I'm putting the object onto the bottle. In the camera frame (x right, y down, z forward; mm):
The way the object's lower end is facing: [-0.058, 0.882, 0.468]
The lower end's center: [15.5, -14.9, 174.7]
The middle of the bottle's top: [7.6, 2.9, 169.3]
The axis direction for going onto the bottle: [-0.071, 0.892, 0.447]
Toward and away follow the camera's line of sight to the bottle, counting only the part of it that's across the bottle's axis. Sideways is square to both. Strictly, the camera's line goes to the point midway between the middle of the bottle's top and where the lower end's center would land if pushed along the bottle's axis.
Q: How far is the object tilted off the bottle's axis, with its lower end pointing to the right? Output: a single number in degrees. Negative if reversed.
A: +0.6
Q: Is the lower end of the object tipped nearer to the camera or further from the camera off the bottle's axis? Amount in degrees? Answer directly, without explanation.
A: Further, 1.4 degrees
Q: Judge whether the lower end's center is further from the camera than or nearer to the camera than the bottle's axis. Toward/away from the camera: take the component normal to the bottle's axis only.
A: Further
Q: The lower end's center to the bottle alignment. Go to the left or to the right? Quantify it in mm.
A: Left, 5.5 mm
